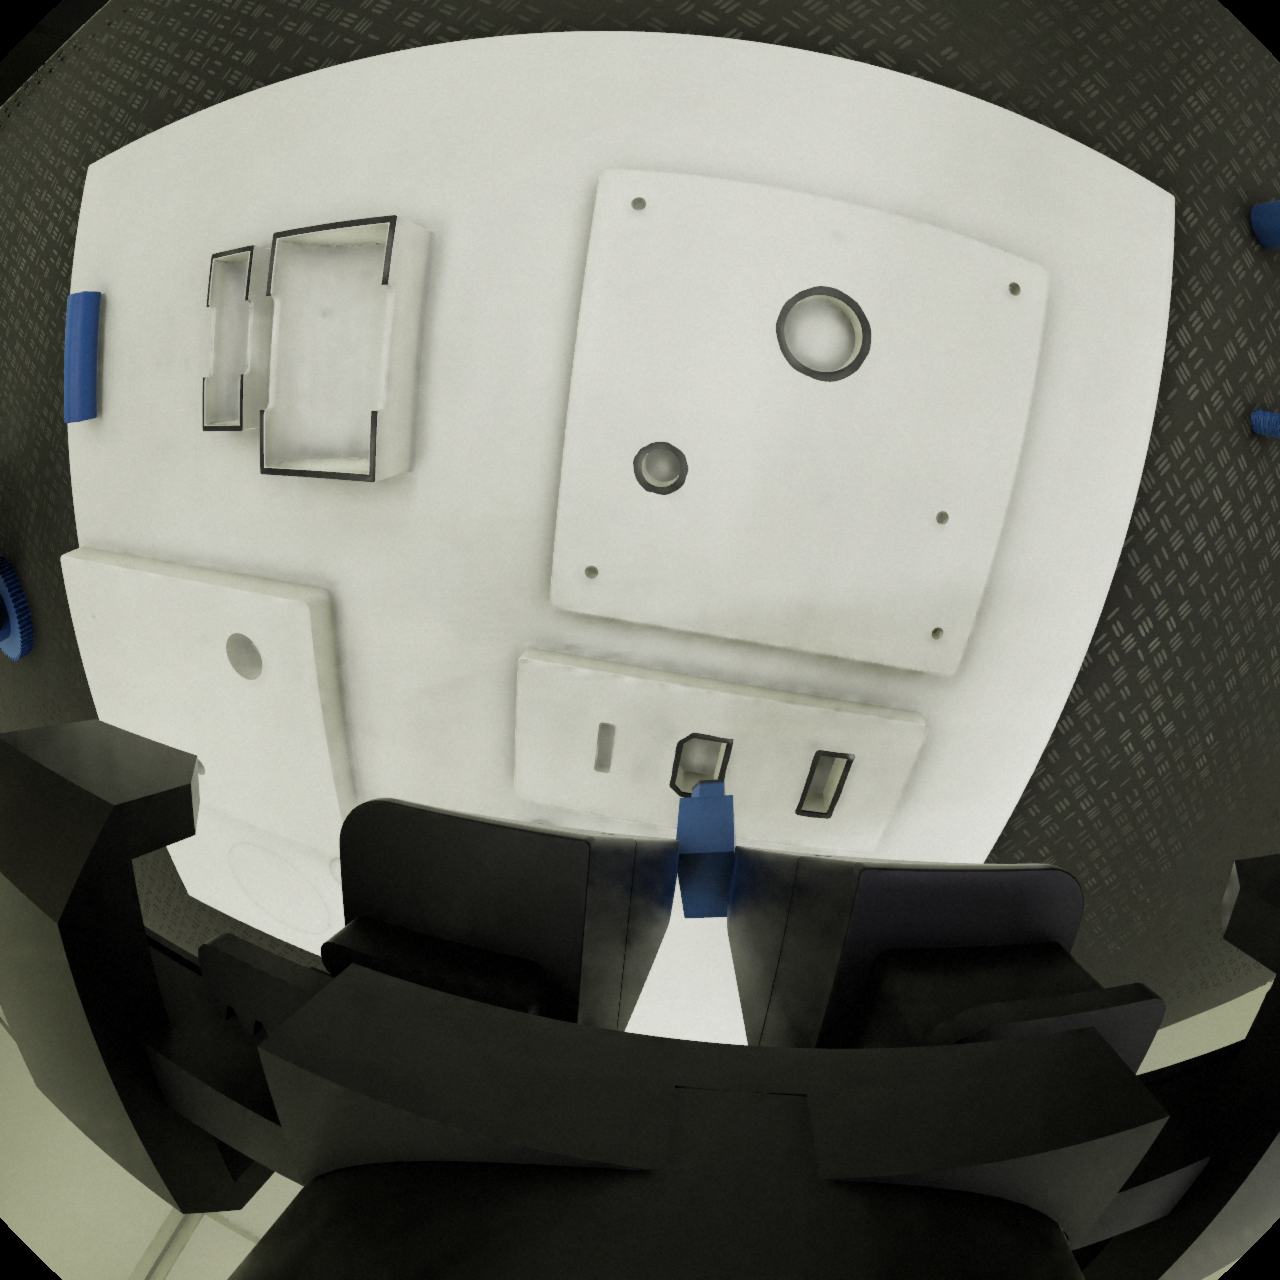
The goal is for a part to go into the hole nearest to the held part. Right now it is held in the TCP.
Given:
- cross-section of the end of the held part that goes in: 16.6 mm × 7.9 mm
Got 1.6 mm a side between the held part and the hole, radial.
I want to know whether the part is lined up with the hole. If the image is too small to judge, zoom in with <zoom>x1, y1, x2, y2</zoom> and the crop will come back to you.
<zoom>640, 640, 910, 910</zoom>
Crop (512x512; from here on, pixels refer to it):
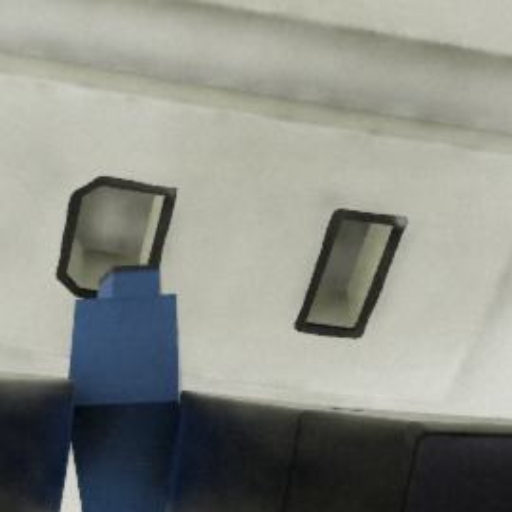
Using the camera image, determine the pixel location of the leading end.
(133, 315)
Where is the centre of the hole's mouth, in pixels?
(112, 243)
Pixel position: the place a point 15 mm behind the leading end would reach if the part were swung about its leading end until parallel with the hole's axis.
(130, 394)
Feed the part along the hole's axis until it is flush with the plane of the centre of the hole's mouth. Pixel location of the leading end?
(136, 213)
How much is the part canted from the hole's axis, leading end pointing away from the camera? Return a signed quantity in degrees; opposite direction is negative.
-1
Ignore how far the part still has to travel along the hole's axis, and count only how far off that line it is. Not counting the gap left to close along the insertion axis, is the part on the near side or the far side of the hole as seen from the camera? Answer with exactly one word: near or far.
near
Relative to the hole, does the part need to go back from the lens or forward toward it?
Back from the lens, 6 mm.
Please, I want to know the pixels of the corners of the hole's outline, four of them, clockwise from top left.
(84, 182), (165, 195), (138, 300), (62, 287)
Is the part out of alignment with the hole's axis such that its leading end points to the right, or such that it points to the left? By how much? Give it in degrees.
0°
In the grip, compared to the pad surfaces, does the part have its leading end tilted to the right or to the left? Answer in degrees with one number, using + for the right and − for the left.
-2
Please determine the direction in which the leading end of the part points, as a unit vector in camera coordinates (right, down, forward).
[0.11, -0.42, 0.90]
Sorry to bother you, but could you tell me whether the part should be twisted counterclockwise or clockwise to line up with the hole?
Clockwise
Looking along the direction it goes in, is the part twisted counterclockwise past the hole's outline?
Yes.
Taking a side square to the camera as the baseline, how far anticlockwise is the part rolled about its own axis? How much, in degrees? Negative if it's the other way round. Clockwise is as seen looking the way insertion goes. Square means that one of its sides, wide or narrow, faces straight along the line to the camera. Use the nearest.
+5
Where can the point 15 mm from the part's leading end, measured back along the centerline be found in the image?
(131, 396)
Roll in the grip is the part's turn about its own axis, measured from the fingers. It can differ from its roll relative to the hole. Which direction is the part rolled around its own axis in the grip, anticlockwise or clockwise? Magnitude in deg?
10° anticlockwise
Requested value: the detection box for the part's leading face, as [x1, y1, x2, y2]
[99, 263, 166, 362]
